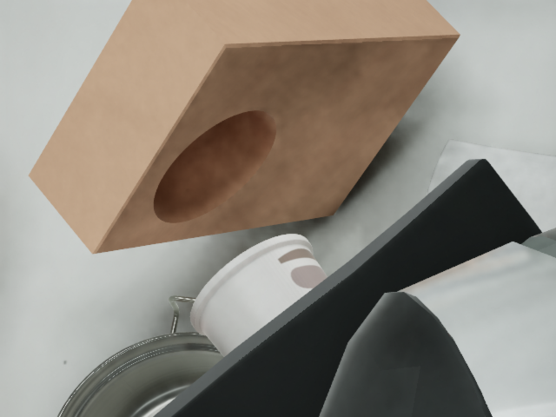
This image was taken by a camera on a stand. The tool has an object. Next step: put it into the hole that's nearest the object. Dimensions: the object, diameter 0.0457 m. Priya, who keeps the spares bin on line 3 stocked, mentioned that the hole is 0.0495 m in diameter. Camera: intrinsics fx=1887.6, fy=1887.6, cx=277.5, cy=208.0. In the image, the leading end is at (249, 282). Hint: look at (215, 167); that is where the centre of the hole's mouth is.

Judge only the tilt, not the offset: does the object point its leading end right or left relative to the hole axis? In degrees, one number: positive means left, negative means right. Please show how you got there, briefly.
Leading end at (249, 282)
10 mm back along its center line: (267, 305)
If it were straight, that would be at (268, 304)
The difference has a component of 1.9 px left
At about 3.16 px/mm, that's 1.9 / 3.16 = 0.6 mm
Its tail end leans asin(0.6 / 10) = 3° that way, so its leading end points right
Answer: -3
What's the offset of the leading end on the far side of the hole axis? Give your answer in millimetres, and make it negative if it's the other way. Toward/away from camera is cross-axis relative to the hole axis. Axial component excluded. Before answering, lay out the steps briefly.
Leading end at (249, 282), hole at (215, 167)
Gap along the axis ≈ 36.2 mm
Pushed straight in, it lands at (183, 204)
Its miss has a component of 6.6 px away from the camera
Scale that way ≈ 1.34 px/mm
Offset = 6.6 / 1.34 = 4.9 mm
Answer: 4.9
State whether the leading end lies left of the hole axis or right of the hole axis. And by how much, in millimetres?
15.9 mm left
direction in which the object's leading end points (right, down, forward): [-0.56, -0.72, 0.41]
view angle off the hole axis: 64°
